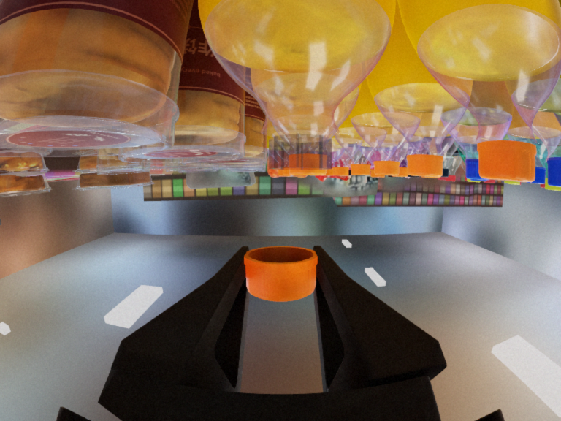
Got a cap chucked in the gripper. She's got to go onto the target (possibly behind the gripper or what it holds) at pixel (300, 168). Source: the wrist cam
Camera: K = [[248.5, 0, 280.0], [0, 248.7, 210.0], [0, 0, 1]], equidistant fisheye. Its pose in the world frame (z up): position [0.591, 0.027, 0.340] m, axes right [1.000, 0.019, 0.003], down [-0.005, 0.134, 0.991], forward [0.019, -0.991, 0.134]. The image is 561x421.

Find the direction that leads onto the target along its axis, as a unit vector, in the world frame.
[0.00, 0.00, -1.00]

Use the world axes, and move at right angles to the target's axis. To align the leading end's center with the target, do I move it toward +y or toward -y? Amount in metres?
Hard to tell from this view: probably between 0.014 m -y and 0.003 m +y. A closer look or another angle would help.

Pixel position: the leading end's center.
(280, 253)

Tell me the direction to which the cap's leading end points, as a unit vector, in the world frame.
[0.00, -0.07, -1.00]

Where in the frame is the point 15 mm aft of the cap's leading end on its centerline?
(281, 286)

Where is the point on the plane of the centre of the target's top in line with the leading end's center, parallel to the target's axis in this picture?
(280, 168)

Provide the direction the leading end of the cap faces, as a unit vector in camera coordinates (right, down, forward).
[-0.01, -1.00, -0.07]

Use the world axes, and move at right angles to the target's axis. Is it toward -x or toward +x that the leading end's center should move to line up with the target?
+x

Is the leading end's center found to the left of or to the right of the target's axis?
left

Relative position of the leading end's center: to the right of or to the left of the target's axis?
left

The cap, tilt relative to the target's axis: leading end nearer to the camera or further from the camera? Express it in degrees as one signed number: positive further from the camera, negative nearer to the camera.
3.9

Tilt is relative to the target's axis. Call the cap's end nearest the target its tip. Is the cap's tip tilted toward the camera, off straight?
No.

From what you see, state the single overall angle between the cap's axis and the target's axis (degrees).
3.9°
